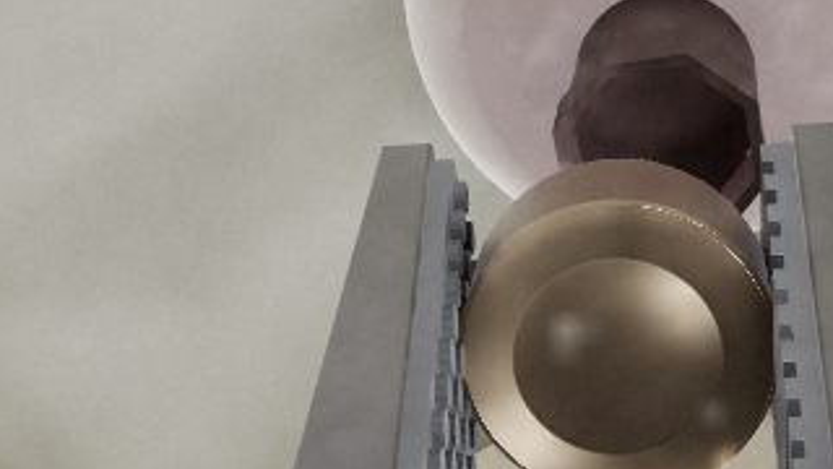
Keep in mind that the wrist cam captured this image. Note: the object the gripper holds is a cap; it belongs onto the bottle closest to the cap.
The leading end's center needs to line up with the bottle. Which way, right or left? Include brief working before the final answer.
Leading end at (622, 300), bottle at (660, 156)
Gap along the axis ≈ 22.4 mm
Pushed straight on, it lands at (631, 209)
Its miss has a component of 25.0 px left
Scale that way ≈ 9.2 px/mm
Offset = 25.0 / 9.2 = 2.7 mm
So: Right
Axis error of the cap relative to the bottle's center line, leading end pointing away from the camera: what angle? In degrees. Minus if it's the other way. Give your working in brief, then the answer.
If it were straight, the cap would be seen about 26° from end-on
It's seen about 21° from end-on
Its tail end leans 26 - 21 = 5° toward the camera, so its leading end points away from the camera
So: +5
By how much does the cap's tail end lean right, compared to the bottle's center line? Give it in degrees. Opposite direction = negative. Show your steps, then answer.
Leading end at (622, 300)
10 mm back along its center line: (620, 338)
If it were straight, that would be at (617, 348)
The difference has a component of 1.9 px right
At about 10.86 px/mm, that's 1.9 / 10.86 = 0.2 mm
Its tail end leans asin(0.2 / 10) = 1° that way, so its leading end points left
So: +1
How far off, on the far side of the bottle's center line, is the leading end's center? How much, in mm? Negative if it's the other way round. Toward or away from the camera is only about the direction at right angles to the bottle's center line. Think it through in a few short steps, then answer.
Leading end at (622, 300), bottle at (660, 156)
Gap along the axis ≈ 22.4 mm
Pushed straight on, it lands at (631, 209)
Its miss has a component of 55.2 px away from the camera
Scale that way ≈ 8.51 px/mm
Offset = 55.2 / 8.51 = 6.5 mm
So: +6.5
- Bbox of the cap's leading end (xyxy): [472, 156, 771, 437]
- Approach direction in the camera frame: [0.04, -0.39, 0.92]
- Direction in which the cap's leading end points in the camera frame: [0.01, -0.29, 0.96]
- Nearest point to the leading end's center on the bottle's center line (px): (655, 242)
